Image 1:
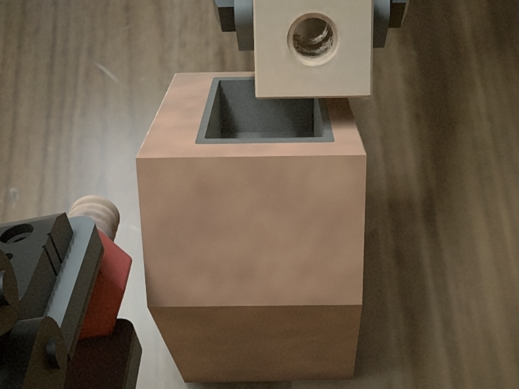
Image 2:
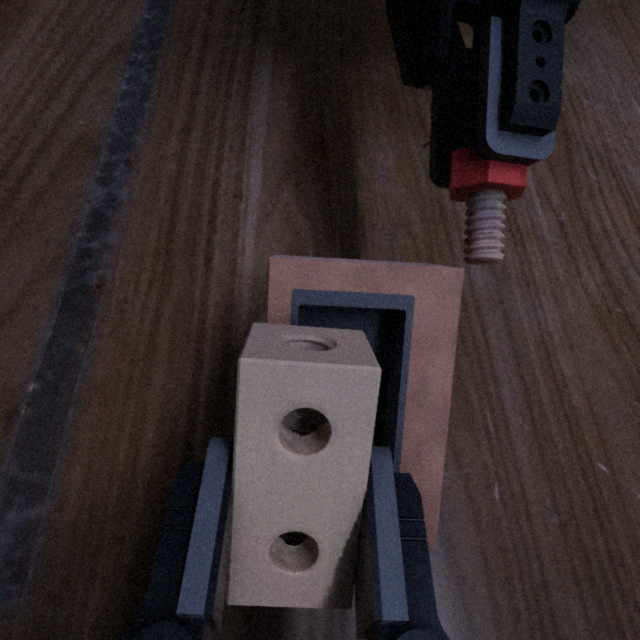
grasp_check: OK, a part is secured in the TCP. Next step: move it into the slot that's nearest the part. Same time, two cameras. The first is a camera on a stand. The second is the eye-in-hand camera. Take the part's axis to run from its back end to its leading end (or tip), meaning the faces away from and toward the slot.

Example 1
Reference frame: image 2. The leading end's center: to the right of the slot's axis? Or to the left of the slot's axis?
left
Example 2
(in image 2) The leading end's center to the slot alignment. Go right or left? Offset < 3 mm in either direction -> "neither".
right
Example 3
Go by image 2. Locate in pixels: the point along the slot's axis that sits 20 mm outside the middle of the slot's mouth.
[353, 440]
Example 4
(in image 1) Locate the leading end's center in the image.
[311, 81]
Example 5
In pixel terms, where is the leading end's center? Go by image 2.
[299, 431]
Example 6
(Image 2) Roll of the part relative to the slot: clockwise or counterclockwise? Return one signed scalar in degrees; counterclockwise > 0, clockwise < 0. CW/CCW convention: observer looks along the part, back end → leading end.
-2
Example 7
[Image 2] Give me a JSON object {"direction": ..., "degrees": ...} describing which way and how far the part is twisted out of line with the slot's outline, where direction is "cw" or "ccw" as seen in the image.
{"direction": "cw", "degrees": 2}
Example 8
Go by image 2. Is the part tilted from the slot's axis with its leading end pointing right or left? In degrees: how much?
1 degree right
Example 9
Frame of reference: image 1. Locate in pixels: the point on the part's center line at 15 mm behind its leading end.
[311, 28]
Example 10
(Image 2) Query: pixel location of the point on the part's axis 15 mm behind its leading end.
[299, 459]
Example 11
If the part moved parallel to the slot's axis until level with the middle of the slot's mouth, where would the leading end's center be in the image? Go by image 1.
[311, 101]
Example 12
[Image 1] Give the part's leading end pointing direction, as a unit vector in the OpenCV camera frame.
[0.02, 0.96, 0.28]
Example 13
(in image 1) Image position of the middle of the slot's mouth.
[265, 105]
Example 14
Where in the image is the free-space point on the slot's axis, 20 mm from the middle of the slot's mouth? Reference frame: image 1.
[264, 35]
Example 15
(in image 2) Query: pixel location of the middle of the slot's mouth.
[345, 412]
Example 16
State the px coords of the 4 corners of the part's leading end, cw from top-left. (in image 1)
[264, 68], [355, 66], [372, 97], [255, 99]
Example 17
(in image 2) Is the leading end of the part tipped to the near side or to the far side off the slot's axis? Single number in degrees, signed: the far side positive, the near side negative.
-5
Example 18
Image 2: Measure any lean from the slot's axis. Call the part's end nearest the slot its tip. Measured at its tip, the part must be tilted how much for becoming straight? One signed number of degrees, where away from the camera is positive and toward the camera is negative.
+5°
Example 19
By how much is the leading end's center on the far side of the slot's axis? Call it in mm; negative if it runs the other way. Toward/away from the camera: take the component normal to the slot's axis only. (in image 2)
1.3
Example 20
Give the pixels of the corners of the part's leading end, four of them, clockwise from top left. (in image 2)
[251, 321], [363, 329], [341, 528], [240, 523]
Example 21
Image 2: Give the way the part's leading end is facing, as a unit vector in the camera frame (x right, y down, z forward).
[-0.04, -0.25, 0.97]
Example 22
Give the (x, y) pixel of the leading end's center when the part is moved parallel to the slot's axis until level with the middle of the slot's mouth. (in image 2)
[299, 423]
